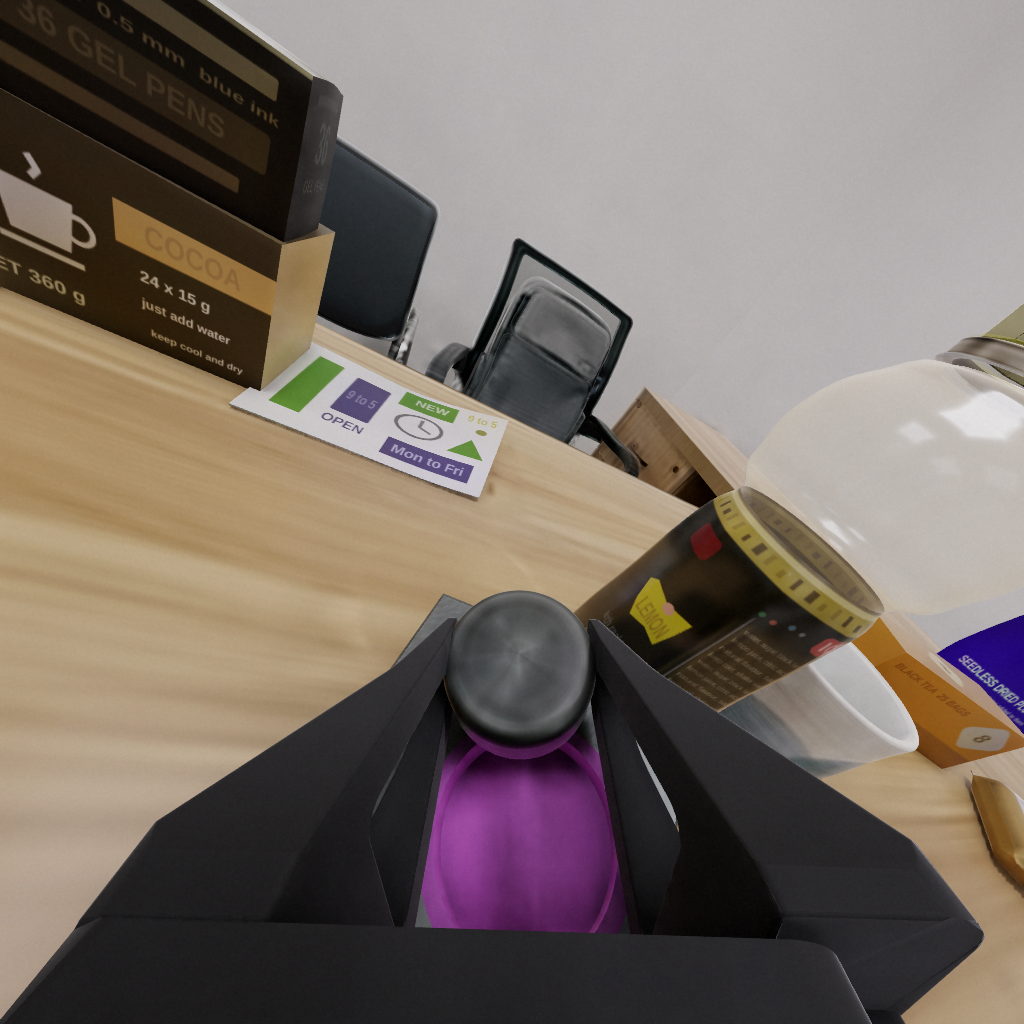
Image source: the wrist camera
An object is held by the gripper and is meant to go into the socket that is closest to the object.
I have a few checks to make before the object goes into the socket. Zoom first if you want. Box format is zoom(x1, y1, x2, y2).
zoom(210, 404, 830, 1024)
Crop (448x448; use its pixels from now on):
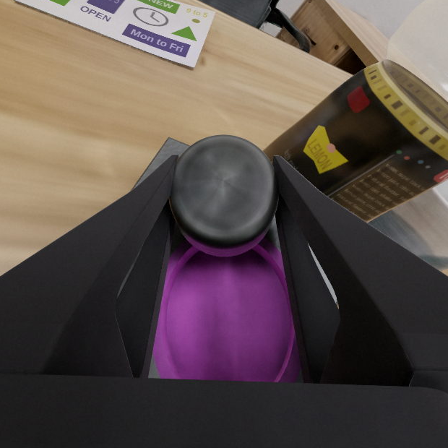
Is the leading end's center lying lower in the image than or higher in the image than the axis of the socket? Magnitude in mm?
higher, 33 mm
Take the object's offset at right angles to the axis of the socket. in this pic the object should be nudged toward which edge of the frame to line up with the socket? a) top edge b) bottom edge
b
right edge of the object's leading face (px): (274, 196)
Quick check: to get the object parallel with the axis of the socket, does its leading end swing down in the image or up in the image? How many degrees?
down, 4°
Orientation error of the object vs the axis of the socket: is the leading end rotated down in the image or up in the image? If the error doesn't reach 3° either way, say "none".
up
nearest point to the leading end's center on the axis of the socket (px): (226, 300)
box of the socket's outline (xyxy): [161, 234, 294, 409]
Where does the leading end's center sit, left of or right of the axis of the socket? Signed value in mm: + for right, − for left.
0
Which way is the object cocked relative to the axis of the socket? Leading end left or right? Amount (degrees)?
left, 1°
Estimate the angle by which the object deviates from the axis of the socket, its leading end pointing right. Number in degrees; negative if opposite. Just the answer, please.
-1
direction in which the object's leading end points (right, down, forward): [0.02, 0.68, 0.74]
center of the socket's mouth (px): (227, 306)
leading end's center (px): (223, 197)
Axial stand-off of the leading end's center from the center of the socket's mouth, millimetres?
Unclear from nearly end-on: about 3 to 17 mm. A look from the side would settle it.
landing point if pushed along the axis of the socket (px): (224, 208)
